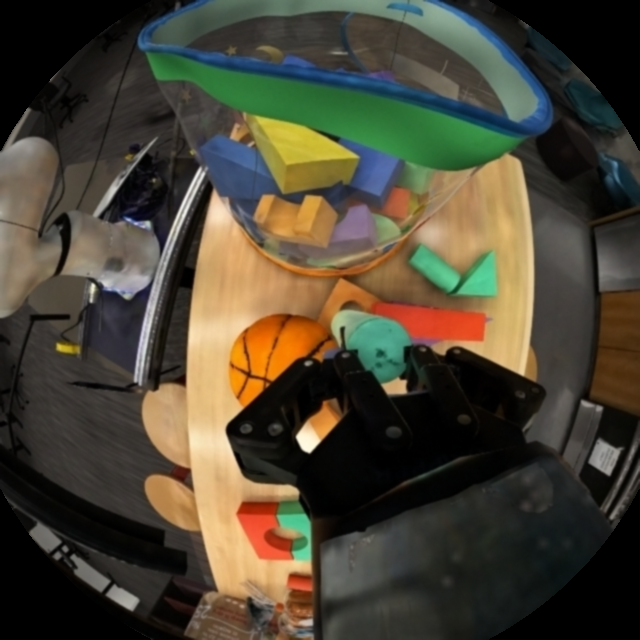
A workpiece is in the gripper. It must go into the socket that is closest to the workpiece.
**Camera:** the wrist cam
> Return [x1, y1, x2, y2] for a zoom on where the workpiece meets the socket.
[280, 270, 380, 370]
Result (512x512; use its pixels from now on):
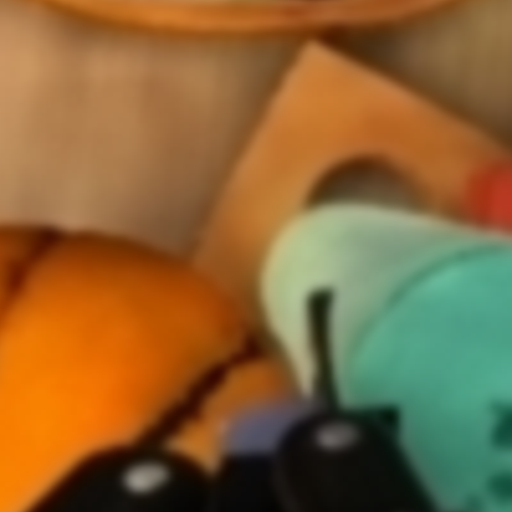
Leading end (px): (344,285)
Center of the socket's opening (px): (371,229)
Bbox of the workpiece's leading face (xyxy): [262, 203, 424, 366]
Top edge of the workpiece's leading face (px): (344,202)
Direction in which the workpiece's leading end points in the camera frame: [-0.01, -0.06, 1.00]

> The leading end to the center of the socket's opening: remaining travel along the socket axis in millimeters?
Unclear from nearly end-on: probably 29 to 64 mm. A side view would settle it.
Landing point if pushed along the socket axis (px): (332,277)
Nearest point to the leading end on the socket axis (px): (389,228)

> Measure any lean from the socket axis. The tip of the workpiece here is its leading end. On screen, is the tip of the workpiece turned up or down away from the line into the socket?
up

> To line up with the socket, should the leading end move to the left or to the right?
Right

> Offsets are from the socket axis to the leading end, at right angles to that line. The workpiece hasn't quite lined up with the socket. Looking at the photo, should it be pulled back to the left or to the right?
It should be pulled back to the right.

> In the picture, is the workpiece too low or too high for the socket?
It's too low in the picture.

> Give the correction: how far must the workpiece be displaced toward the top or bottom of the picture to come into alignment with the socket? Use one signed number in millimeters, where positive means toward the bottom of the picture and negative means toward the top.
-12.8 mm
